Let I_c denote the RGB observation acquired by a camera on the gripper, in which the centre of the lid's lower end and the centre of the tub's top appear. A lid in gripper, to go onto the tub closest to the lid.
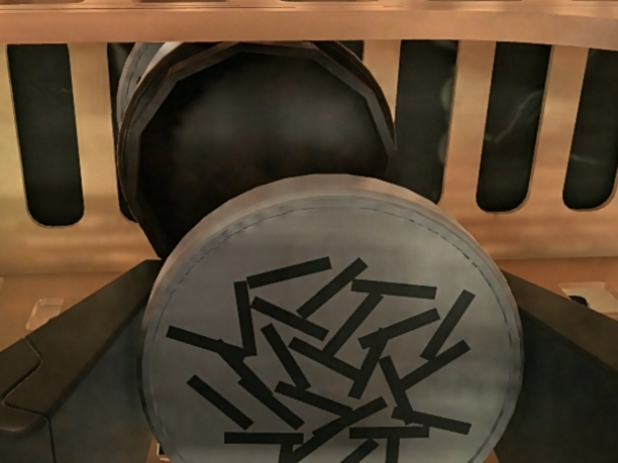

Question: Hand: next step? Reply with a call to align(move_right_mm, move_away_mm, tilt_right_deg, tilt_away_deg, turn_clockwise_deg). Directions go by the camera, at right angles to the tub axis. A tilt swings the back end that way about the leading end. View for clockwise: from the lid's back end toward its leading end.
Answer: align(-2.5, -17.1, 2, 7, 0)

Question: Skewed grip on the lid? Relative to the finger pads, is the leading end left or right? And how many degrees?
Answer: 0 deg
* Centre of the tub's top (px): (261, 178)
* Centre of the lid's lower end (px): (322, 342)
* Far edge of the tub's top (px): (292, 292)
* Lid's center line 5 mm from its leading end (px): (327, 362)
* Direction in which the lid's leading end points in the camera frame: [0.01, -0.26, 0.97]
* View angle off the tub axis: 22 deg
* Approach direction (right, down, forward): [-0.05, -0.36, 0.93]
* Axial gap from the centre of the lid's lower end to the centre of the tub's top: 20.3 mm
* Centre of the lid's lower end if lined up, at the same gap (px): (275, 238)
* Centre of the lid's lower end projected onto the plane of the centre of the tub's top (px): (301, 268)
